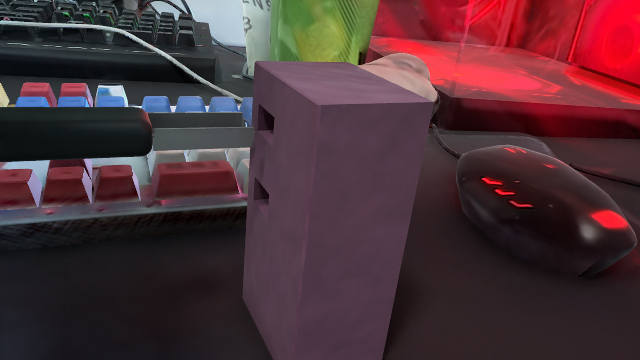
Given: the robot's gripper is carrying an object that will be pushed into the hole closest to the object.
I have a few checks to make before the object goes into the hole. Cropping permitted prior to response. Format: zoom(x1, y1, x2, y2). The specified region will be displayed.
zoom(110, 50, 290, 230)
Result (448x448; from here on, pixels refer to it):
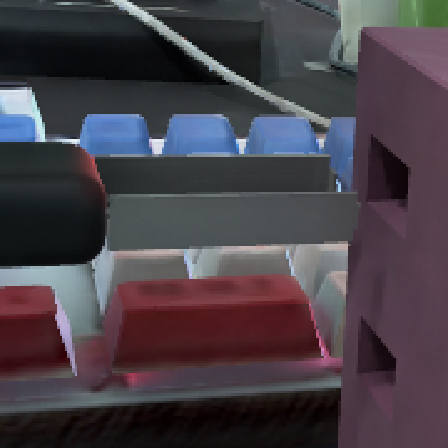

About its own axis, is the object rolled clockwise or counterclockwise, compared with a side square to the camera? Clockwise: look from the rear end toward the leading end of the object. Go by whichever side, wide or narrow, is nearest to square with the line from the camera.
Clockwise

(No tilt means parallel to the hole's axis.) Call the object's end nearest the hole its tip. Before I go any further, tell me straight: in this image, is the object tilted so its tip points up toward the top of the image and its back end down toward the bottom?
No

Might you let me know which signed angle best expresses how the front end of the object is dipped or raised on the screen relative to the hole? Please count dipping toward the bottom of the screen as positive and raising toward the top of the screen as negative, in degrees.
+2°

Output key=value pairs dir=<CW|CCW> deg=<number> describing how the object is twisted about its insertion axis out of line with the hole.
dir=CW deg=6

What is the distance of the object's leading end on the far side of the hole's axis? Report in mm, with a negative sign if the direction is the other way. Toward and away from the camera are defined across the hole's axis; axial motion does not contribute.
2

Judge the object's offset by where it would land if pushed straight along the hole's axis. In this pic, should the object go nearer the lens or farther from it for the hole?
Nearer
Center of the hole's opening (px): x=387, y=185
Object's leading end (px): x=344, y=197
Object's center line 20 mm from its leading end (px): x=164, y=200
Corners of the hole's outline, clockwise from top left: x=370, y=133, x=409, y=167, x=404, y=240, x=366, y=201
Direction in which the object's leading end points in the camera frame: [0.89, -0.06, 0.45]
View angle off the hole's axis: 70°
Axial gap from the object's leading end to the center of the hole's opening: 4 mm
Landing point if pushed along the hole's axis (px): x=381, y=195
